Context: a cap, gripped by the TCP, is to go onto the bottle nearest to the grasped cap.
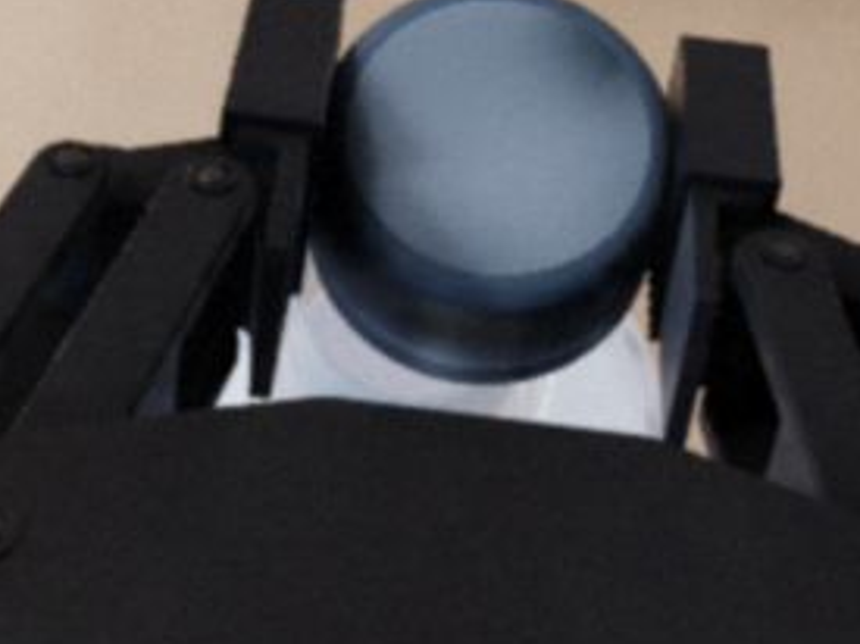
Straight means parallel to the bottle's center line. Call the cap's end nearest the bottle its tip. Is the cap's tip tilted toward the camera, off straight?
No.
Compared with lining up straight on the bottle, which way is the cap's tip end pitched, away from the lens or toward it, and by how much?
Away from the lens, 2°
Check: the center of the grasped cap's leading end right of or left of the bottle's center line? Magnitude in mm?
Right, 4.5 mm
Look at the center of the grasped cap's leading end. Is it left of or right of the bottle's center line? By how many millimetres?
Right, 4.5 mm
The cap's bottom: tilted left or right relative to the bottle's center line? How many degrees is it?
Right, 1°
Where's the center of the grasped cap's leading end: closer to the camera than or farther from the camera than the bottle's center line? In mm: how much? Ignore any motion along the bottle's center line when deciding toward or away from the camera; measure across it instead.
Closer, 6.1 mm
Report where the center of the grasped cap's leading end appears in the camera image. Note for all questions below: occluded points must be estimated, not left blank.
(481, 221)
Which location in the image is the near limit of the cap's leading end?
(443, 383)
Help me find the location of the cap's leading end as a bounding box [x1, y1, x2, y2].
[307, 68, 652, 387]
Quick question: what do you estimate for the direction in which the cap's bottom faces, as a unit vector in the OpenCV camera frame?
[-0.12, 0.54, 0.83]
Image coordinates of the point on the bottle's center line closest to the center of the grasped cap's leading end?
(446, 150)
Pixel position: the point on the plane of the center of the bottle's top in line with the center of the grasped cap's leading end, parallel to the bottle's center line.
(445, 357)
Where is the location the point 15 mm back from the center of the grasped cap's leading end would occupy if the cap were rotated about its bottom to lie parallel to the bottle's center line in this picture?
(501, 142)
